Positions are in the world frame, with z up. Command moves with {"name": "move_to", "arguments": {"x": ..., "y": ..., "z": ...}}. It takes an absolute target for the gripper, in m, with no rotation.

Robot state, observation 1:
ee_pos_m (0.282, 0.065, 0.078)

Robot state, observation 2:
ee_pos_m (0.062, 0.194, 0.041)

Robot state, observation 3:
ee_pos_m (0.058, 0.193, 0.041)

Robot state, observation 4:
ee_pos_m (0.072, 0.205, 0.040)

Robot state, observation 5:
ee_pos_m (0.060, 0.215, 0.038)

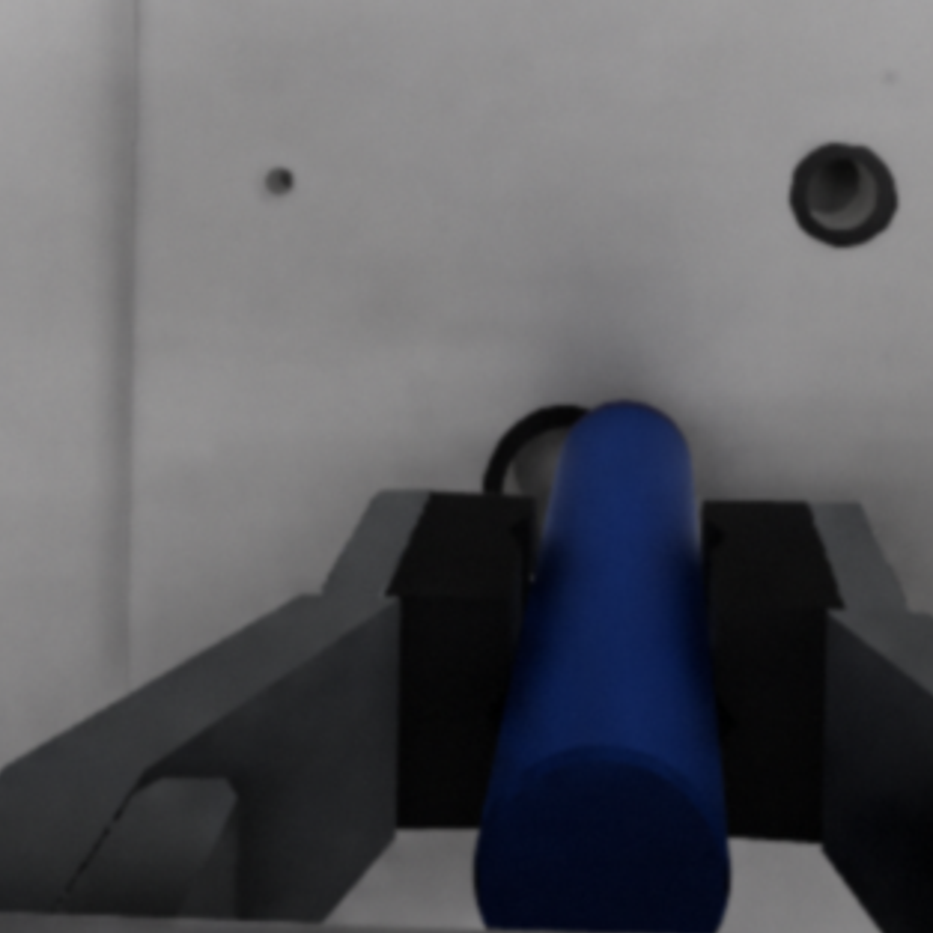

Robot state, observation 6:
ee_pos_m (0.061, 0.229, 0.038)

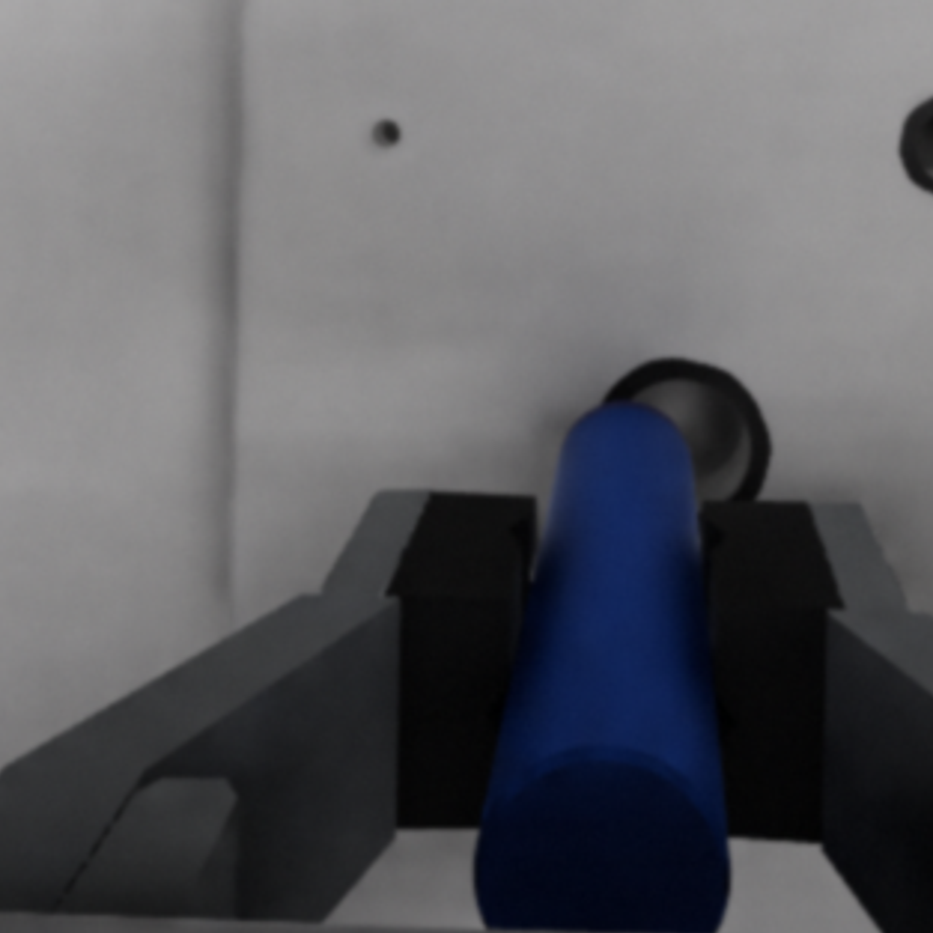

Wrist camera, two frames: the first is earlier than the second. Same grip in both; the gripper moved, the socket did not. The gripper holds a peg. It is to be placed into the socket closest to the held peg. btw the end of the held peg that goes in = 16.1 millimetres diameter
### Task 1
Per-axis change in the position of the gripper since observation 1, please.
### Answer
(-0.221, 0.164, -0.040)
